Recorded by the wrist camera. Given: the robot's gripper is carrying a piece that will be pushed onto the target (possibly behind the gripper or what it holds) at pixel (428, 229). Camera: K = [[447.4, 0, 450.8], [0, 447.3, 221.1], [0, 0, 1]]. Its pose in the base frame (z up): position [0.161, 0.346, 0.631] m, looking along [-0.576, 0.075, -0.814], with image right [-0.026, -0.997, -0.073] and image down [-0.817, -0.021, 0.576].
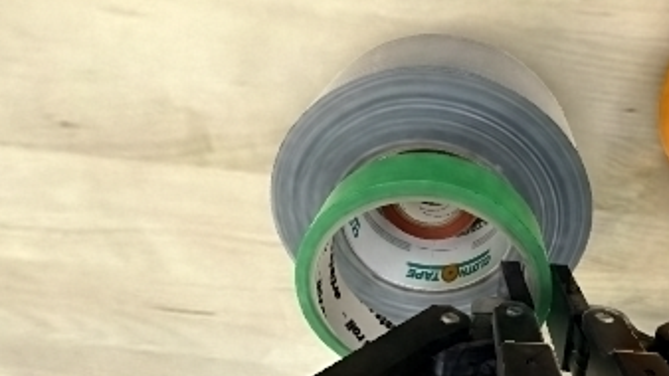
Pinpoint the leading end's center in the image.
(428, 257)

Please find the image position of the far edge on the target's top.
(409, 333)

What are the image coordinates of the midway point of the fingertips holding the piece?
(533, 286)

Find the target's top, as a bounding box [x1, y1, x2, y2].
[269, 68, 593, 335]

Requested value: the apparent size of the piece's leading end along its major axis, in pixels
229

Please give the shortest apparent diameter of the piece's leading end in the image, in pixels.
186

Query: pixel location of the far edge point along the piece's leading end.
(412, 338)

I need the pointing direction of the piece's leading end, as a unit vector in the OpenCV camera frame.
[0.04, -0.50, 0.87]

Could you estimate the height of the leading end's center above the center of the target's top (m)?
0.0194

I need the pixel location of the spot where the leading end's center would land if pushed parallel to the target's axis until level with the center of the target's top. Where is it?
(433, 228)

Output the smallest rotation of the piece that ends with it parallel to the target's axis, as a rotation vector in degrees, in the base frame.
[-2, -5, 0]

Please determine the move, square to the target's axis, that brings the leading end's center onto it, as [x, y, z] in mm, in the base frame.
[-0.3, 2.0, 0.0]

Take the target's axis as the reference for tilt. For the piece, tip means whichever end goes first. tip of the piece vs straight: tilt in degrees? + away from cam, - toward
+6°

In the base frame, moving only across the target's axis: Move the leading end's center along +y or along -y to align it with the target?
+y

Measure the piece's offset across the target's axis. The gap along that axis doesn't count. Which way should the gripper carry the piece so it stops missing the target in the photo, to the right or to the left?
It should carry it to the left.

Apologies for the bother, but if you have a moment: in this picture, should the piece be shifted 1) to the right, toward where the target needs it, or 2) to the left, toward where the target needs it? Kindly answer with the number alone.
2

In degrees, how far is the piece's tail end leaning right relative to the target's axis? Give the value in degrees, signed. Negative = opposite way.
1

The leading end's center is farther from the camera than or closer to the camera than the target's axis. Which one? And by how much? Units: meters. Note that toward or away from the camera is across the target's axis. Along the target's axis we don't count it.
0.0007 m closer

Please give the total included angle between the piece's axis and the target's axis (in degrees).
6
